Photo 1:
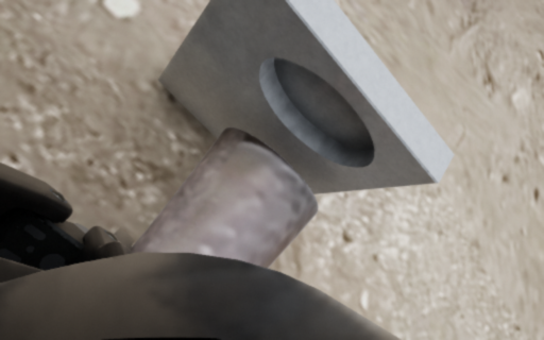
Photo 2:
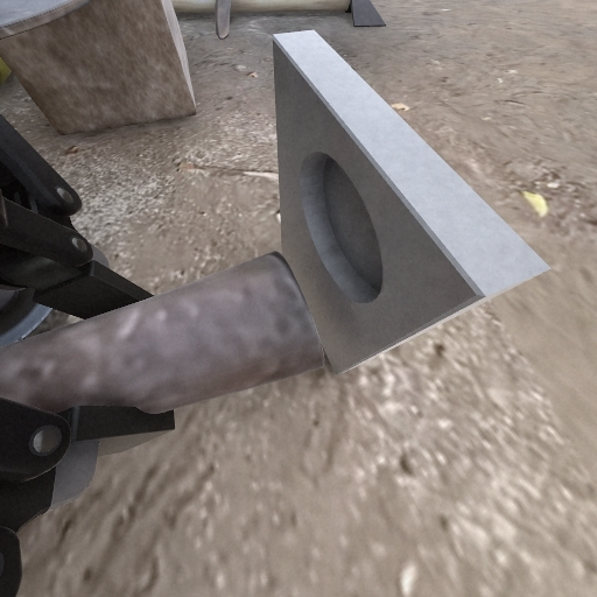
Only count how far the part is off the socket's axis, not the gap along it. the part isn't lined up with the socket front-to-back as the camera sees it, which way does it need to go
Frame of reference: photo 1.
forward, toward the camera
